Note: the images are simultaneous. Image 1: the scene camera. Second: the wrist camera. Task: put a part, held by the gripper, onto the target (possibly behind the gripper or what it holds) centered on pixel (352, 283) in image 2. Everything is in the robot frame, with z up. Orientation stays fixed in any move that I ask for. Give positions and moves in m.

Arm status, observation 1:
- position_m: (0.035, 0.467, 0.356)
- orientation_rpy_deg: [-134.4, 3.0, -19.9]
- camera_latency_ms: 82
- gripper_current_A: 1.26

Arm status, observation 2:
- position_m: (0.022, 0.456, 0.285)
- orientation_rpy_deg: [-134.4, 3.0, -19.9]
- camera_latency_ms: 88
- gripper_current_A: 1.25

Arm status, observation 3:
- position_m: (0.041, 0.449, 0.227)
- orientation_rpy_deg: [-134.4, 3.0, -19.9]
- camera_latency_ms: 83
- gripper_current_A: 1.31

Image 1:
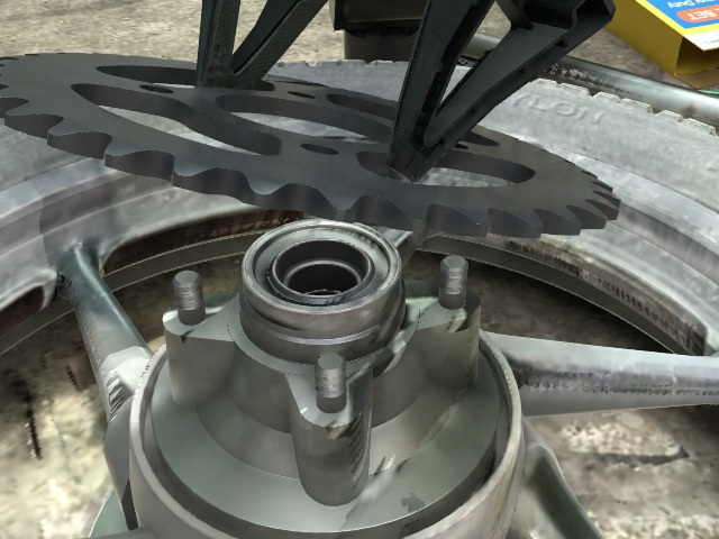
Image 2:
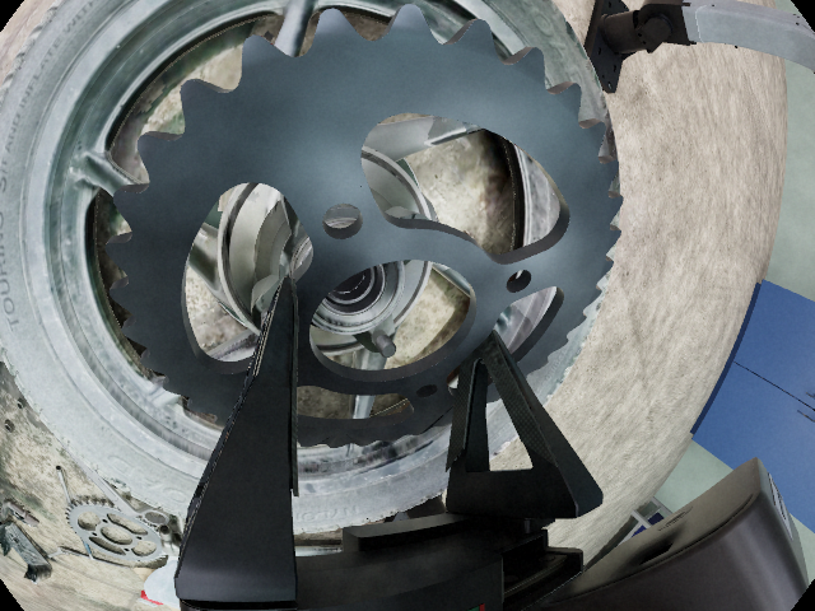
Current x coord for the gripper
0.041 m
